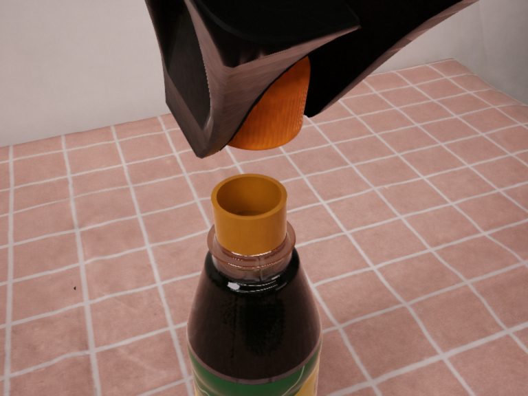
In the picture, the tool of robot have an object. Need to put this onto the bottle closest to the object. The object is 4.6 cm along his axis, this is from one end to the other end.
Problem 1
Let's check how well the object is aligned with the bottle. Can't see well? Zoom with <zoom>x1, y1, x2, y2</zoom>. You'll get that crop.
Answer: <zoom>150, 40, 370, 260</zoom>
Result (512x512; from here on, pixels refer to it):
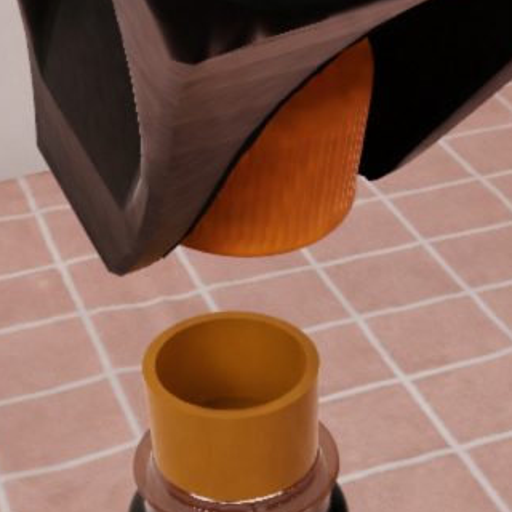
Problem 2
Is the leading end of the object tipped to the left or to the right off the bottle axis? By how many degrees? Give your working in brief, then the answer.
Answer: Leading end at (233, 175)
10 mm back along its center line: (241, 109)
If it were straight, that would be at (230, 101)
The difference has a component of 10.0 px to the right
At about 8.31 px/mm, that's 10.0 / 8.31 = 1.2 mm
Its tail end leans asin(1.2 / 10) = 7° that way, so its leading end points to the left
Answer: left, 7°
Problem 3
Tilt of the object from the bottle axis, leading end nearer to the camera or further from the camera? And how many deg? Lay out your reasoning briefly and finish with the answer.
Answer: If it were straight, the object would be seen about 62° from end-on
It's seen about 51° from end-on
Its tail end leans 62 - 51 = 11° nearer to the camera, so its leading end points further from the camera
Answer: further, 11°
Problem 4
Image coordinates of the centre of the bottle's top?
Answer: (230, 361)
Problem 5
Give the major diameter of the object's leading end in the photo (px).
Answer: 248 px
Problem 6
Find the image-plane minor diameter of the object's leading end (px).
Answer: 157 px
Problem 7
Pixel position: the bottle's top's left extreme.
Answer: (141, 364)
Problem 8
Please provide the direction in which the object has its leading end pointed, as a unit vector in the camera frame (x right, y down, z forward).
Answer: [-0.12, 0.66, 0.74]
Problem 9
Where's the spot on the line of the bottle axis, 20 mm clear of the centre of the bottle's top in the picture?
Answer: (226, 241)
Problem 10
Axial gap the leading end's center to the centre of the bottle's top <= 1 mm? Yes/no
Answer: no
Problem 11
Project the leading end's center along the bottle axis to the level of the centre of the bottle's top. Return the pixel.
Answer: (239, 366)
